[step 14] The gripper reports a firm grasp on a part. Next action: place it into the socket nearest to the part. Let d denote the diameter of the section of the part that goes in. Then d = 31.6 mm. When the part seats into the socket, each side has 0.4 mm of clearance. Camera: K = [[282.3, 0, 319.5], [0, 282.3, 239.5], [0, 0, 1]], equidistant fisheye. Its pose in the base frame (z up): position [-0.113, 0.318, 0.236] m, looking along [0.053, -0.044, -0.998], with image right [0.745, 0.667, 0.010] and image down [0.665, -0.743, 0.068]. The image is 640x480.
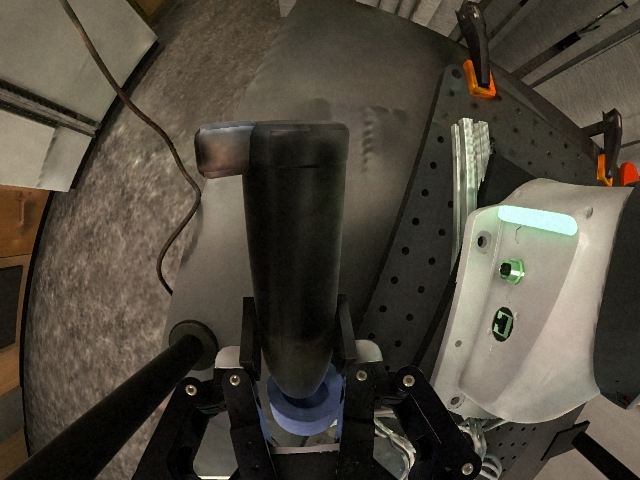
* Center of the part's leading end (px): (299,383)
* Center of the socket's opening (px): (305,386)
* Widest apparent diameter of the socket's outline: 50 px
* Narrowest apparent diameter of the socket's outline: 43 px
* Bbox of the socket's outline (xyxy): [280, 365, 330, 408]
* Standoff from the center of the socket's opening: 5.4 mm
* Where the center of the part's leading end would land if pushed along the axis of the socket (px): (299,387)
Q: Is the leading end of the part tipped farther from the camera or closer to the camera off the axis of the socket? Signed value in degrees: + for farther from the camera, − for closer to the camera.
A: -9
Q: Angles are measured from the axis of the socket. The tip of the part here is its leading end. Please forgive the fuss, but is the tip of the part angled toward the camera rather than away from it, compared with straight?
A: Yes
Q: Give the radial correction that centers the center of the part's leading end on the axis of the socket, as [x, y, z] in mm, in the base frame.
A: [2.9, 2.9, -0.7]
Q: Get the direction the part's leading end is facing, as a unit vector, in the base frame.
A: [0.60, -0.70, -0.38]
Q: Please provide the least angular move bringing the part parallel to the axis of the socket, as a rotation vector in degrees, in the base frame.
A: [7, 6, -1]
